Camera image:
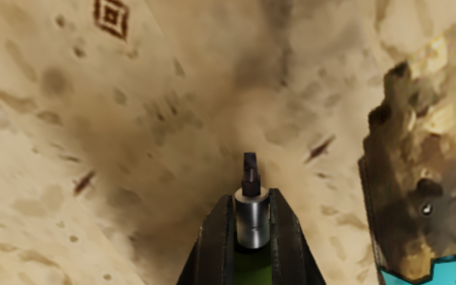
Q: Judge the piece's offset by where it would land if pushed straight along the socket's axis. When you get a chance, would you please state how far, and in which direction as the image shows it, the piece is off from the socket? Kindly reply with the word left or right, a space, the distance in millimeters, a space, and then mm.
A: right 2 mm
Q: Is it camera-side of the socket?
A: Yes.
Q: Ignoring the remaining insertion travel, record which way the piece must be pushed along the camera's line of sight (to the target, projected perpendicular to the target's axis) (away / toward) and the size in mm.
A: Away, 3 mm
